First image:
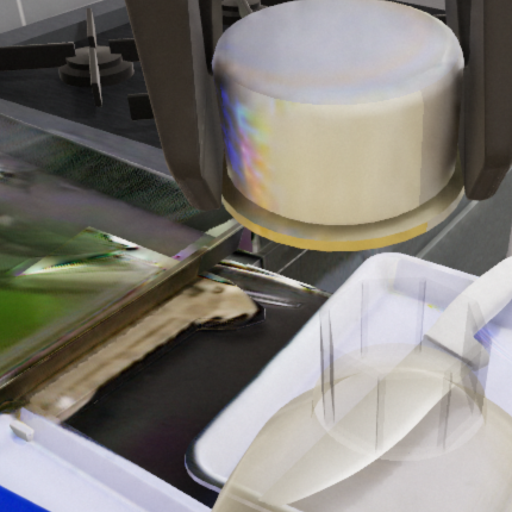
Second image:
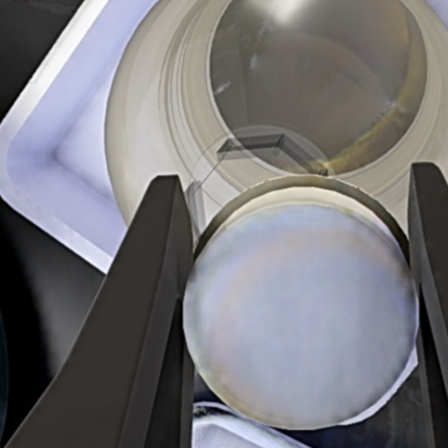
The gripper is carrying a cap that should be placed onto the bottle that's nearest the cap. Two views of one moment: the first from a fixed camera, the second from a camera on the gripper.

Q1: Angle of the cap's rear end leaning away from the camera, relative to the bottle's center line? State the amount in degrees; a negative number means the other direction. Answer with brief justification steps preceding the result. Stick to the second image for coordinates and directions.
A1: Leading end at (304, 288)
10 mm back along its center line: (302, 303)
If it were straight, that would be at (300, 311)
The difference has a component of 7.9 px closer to the camera
At about 7.25 px/mm, that's 7.9 / 7.25 = 1.1 mm
Its rear end leans asin(1.1 / 10) = 6° that way, so its leading end points farther from the camera
Answer: -6
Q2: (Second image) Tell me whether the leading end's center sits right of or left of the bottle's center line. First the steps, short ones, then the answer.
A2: Leading end at (304, 288), bottle at (254, 222)
Gap along the axis ≈ 21.3 mm
Pushed straight on, it lands at (310, 249)
Its miss has a component of 61.0 px right
Scale that way ≈ 6.15 px/mm
Offset = 61.0 / 6.15 = 9.9 mm
Answer: right
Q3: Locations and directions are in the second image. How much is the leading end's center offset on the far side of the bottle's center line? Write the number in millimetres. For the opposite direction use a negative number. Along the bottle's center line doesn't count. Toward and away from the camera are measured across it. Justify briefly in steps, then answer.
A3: The second image: leading end at (304, 288), bottle at (254, 222)
The first image: leading end at (342, 174), bottle at (404, 324)
Let g be the gap along the axis, d the offset away from the second image's camera, and s the offset to the right in the second image
s ≈ 9.9 mm
In the second image it looks 6.1 mm out along the axis: 0.26 g + 0.96 d - 0.11 s = 6.1
In the first image it looks 19.3 mm out along the axis: 0.8 g + 0.59 d + 0.12 s = 19.3
Solving: g = 21.4 mm, d = 1.7 mm
Answer: +1.7
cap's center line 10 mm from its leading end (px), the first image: (340, 105)
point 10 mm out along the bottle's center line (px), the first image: (407, 266)
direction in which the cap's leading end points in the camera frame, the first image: [-0.01, 0.72, 0.70]
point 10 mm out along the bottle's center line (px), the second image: (248, 237)
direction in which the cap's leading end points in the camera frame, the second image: [-0.02, -0.07, 1.00]
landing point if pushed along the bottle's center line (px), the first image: (342, 305)
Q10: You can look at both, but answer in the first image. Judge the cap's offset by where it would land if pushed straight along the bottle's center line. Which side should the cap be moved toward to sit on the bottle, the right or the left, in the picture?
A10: right
